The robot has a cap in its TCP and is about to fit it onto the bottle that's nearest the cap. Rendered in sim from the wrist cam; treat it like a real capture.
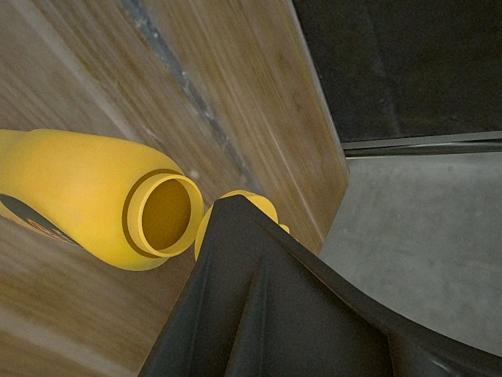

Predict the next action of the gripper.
Swing the cap's tail end 9° up in the image, pivoting on its leading end. Move the cap 2.5 mm up in the image and 16.1 mm closer to the camera. Then push it straight on.
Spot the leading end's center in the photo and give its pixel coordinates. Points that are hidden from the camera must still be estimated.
[231, 235]
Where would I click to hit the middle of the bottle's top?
[174, 216]
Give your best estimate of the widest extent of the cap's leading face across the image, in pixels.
95 px
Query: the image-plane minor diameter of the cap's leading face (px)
60 px
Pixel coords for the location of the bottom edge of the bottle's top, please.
[163, 257]
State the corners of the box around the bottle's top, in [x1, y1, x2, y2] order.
[138, 174, 204, 257]
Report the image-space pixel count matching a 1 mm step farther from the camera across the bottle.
1.8
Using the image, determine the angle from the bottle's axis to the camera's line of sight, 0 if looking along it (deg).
41°
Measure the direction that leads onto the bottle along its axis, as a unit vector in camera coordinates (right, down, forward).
[-0.79, -0.10, 0.61]
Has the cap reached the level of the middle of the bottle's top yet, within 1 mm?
No
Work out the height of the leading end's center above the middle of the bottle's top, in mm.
20.2 mm
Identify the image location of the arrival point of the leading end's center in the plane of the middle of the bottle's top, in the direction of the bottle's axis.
[199, 227]
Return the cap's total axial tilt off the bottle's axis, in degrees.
9°
